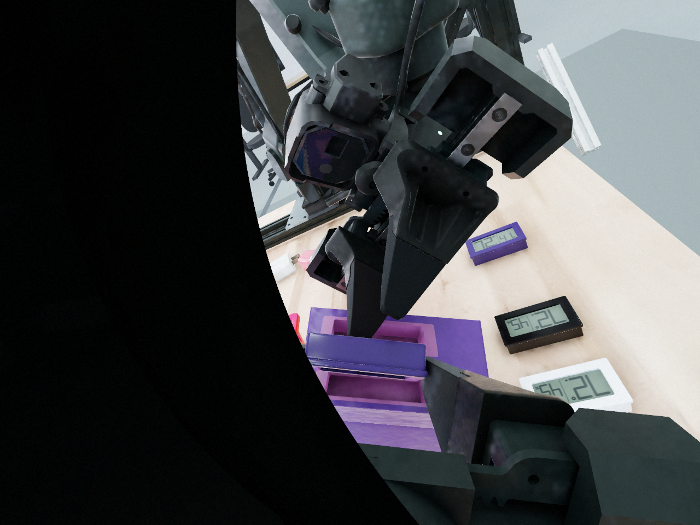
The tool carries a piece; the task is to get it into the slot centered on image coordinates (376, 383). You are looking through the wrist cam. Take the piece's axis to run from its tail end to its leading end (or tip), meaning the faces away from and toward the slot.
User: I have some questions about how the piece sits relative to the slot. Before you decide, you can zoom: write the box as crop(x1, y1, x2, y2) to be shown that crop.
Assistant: crop(250, 230, 500, 480)
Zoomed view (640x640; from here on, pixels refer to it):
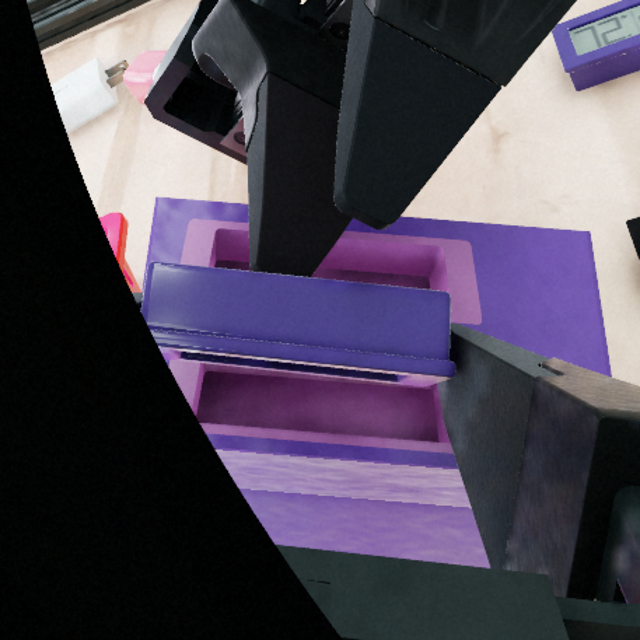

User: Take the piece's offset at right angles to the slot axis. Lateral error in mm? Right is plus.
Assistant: -10 mm

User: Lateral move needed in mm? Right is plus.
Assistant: 10 mm

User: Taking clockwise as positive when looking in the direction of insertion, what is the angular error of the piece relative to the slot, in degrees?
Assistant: 2°

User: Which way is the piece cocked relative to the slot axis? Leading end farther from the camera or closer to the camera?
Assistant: farther

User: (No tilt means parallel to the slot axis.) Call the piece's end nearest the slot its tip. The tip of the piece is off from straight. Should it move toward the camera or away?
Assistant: toward

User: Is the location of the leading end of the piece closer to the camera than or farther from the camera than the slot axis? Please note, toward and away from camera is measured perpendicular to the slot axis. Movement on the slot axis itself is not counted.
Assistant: farther

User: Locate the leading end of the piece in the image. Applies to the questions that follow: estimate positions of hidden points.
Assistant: (291, 335)

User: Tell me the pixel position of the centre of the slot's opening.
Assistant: (325, 393)

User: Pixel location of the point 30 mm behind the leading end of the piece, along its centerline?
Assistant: (294, 318)

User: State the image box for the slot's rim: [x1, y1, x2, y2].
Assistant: [190, 344, 458, 444]

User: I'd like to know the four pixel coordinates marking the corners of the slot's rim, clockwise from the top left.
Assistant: (198, 344), (454, 365), (458, 444), (190, 422)

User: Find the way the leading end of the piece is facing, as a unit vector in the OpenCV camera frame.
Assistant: [0.01, 0.36, 0.93]

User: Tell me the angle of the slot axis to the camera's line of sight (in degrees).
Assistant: 17°

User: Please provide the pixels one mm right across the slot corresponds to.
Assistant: 4.4

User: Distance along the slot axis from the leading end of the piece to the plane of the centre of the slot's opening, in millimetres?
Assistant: 24 mm

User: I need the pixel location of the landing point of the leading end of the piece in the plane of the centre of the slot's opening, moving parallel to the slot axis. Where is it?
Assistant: (283, 371)

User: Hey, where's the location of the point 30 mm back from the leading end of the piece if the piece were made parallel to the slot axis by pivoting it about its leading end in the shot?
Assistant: (302, 280)
